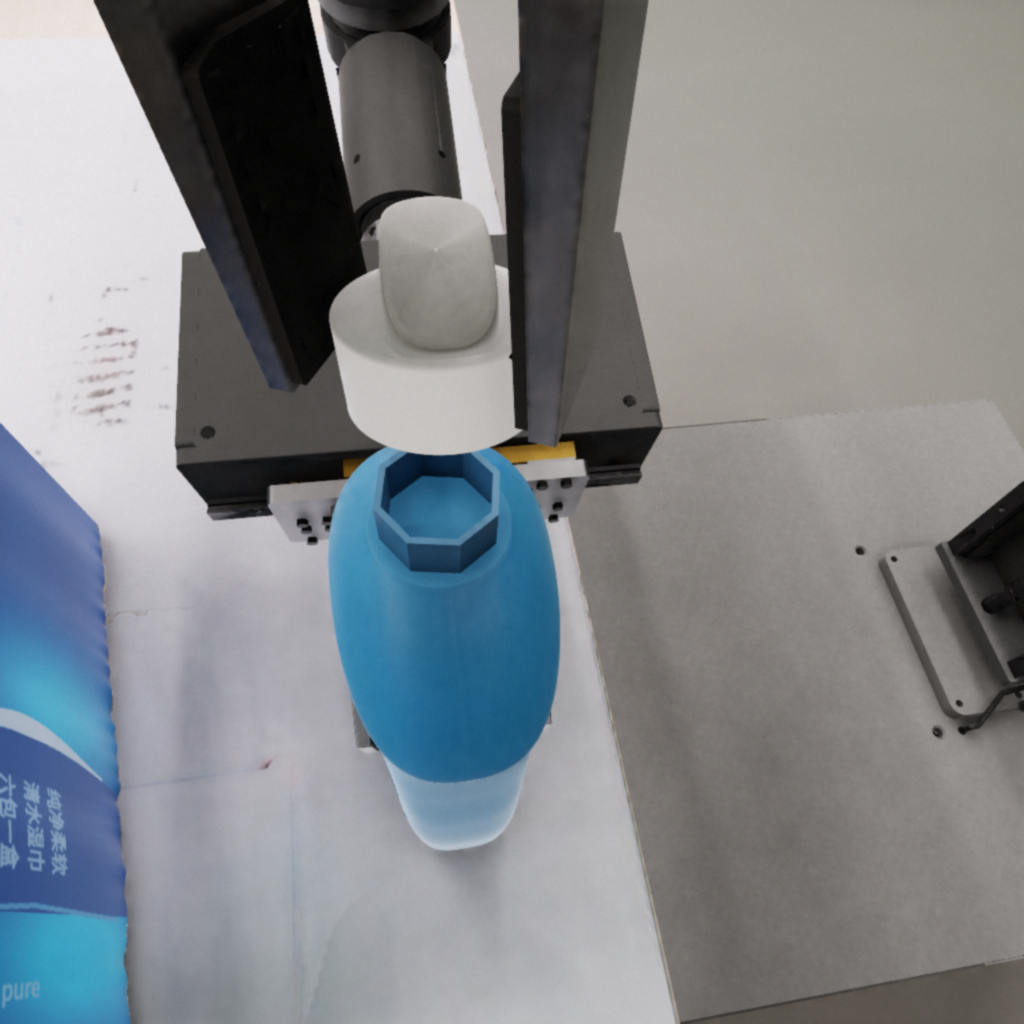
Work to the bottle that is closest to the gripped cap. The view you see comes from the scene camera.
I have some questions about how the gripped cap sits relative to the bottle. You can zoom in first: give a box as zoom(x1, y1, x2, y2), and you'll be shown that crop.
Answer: zoom(260, 190, 720, 650)
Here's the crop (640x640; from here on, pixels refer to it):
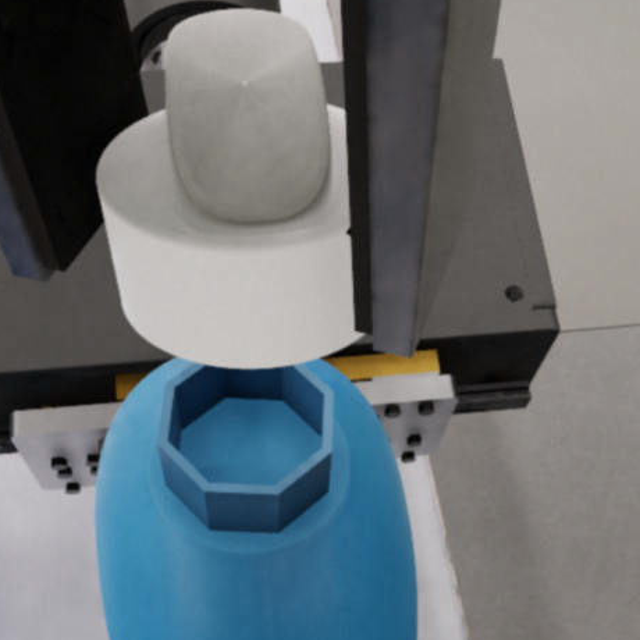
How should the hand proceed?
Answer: Tilt the gripped cap's rear end 17° toward the viewer, pivoting on its lower end. Shift the gripped cap 2.1 mm to the left and 1.3 mm away from the viewer. Then slide it straight on.
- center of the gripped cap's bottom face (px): (257, 284)
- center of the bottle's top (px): (247, 417)
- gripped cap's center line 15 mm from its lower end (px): (249, 167)
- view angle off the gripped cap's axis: 56°
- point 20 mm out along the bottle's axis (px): (242, 334)
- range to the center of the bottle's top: 14.8 cm
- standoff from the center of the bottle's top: 31.6 mm
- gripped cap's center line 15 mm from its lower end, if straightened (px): (254, 192)
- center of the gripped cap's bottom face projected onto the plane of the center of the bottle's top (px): (261, 424)
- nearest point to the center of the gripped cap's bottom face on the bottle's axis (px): (239, 275)
